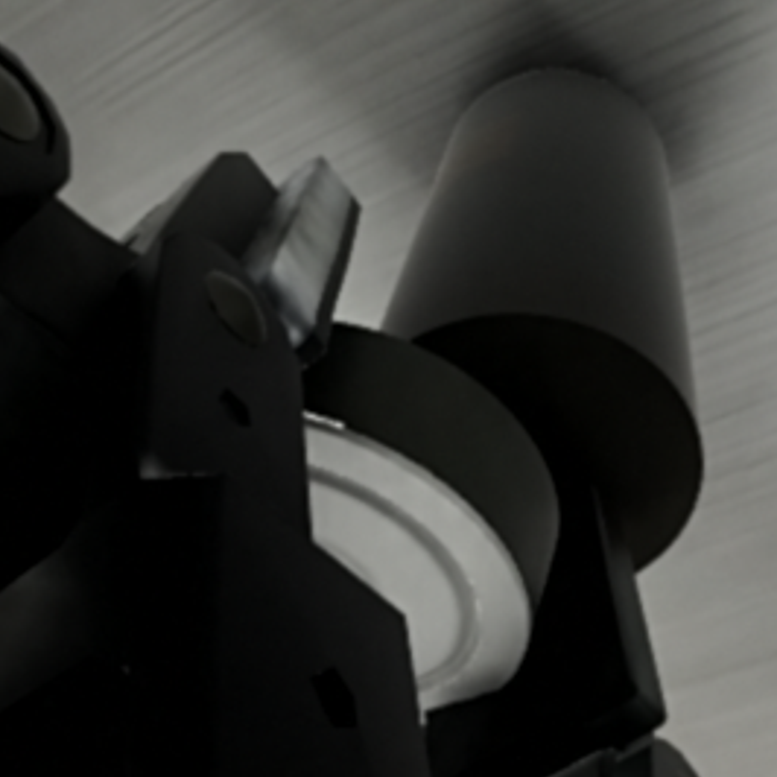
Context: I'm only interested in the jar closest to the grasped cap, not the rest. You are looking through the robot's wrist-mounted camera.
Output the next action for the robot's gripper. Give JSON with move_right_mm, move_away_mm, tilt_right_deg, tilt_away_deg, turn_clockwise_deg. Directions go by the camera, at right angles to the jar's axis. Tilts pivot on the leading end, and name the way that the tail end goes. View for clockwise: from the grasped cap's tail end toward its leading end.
{"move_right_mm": 16.6, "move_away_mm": 4.9, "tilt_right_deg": 6, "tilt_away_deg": -8, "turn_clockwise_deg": 0}
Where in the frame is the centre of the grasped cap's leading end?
(350, 490)
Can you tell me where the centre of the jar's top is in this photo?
(519, 473)
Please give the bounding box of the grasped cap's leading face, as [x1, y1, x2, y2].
[161, 317, 557, 625]
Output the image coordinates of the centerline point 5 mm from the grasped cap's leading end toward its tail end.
(332, 526)
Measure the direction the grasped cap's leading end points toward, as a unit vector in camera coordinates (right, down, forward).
[0.27, -0.55, 0.79]
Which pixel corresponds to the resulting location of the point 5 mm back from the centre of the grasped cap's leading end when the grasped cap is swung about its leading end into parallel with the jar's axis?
(338, 523)
